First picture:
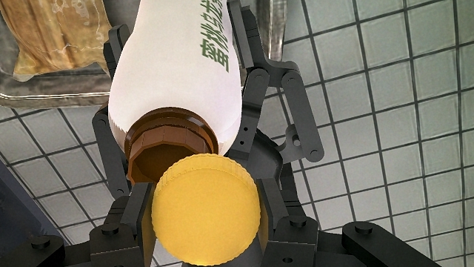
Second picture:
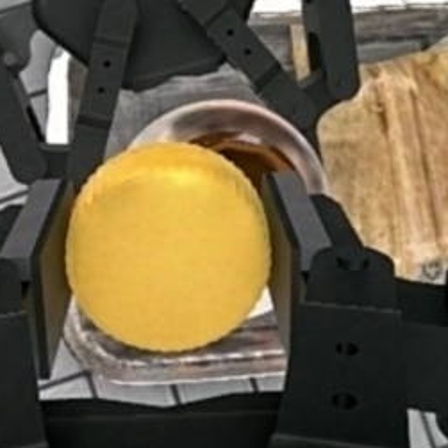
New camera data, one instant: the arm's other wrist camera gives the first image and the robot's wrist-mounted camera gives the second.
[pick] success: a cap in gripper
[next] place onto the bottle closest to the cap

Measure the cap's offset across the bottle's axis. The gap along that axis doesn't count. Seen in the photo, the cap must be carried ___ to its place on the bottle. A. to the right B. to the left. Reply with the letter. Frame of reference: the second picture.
A
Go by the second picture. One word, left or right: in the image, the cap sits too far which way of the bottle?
left
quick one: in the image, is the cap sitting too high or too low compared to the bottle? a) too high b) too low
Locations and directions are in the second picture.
b
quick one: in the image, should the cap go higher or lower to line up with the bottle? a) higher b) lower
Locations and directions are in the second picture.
a
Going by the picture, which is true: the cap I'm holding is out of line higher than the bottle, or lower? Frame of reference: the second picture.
lower
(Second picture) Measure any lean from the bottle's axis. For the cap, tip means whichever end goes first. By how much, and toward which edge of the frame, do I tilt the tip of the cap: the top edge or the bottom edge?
22° toward the bottom edge
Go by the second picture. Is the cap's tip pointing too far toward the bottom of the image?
No
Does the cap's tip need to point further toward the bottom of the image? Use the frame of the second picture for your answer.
Yes
